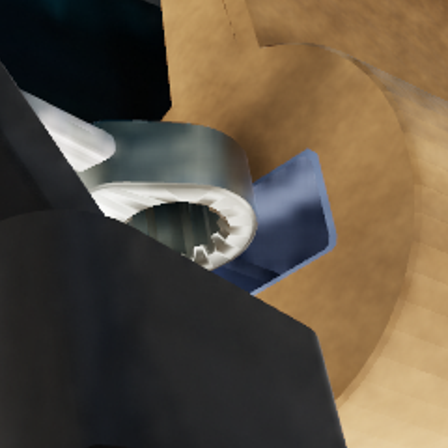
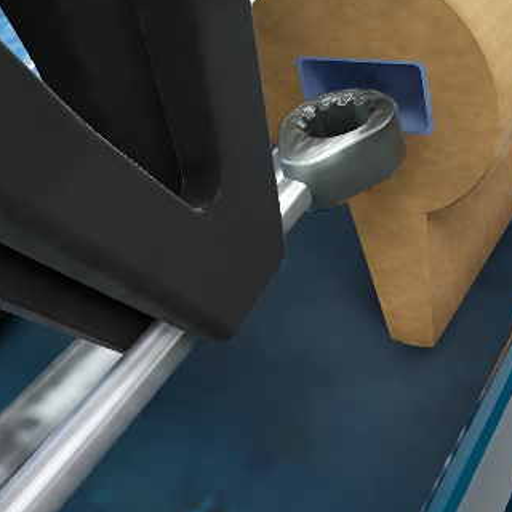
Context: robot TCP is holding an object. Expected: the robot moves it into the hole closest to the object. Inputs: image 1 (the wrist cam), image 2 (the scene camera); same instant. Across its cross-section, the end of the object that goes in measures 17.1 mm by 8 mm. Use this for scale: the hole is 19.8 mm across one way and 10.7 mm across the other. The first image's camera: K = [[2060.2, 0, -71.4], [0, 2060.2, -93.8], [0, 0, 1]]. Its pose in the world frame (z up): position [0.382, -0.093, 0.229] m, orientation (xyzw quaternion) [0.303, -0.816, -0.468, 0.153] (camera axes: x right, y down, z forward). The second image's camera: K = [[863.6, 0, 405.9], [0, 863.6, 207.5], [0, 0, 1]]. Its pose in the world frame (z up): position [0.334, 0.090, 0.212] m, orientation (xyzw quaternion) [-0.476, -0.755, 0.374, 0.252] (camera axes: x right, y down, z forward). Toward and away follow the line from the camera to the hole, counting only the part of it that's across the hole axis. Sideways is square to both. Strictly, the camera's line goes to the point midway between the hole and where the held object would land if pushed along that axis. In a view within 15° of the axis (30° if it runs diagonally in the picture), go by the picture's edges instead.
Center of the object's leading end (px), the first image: (228, 229)
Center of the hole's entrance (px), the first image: (247, 241)
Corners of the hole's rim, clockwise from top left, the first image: (170, 238), (309, 151), (331, 245), (187, 330)
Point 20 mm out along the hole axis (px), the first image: (104, 186)
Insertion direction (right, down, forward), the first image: [0.77, 0.35, 0.53]
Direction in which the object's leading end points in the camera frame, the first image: [0.78, 0.40, 0.48]
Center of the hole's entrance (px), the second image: (364, 95)
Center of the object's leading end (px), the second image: (369, 109)
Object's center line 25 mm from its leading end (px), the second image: (284, 211)
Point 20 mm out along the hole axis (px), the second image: (294, 162)
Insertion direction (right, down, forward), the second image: [0.42, -0.53, 0.74]
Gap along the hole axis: 1.2 mm
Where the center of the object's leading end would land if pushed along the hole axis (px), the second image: (372, 106)
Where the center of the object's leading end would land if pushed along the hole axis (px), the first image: (236, 232)

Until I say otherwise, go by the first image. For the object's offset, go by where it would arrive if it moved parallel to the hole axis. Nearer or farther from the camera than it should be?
farther

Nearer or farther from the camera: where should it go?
nearer

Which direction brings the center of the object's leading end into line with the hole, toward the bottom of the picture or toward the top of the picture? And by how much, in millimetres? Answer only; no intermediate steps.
0.5 mm down

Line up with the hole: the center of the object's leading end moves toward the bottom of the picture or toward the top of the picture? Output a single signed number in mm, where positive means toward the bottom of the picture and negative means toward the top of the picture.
0.5

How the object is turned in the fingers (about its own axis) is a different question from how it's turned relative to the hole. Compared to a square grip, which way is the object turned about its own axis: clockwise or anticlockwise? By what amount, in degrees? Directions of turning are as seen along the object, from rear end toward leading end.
8° clockwise

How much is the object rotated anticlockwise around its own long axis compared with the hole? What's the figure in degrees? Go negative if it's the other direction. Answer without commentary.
2

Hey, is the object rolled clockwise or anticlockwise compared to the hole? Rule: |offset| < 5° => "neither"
neither

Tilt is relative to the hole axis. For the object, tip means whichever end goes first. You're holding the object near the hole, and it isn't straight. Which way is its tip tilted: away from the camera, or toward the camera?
toward

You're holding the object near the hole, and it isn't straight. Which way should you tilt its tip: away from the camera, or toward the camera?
away
